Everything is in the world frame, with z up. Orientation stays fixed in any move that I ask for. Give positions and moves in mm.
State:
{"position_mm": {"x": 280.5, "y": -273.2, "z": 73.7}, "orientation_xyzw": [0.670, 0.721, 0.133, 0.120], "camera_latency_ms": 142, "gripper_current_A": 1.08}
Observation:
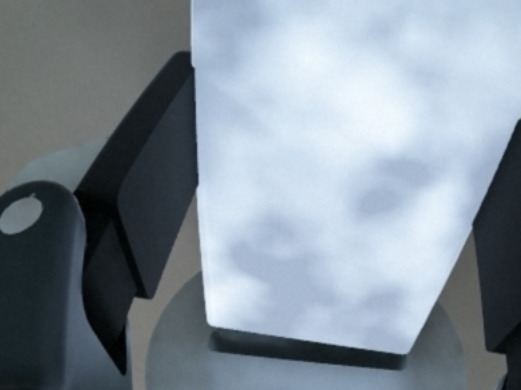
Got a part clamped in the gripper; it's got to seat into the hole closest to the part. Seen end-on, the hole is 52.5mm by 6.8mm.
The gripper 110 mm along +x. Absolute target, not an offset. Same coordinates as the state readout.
{"x": 390.5, "y": -273.2, "z": 73.7}
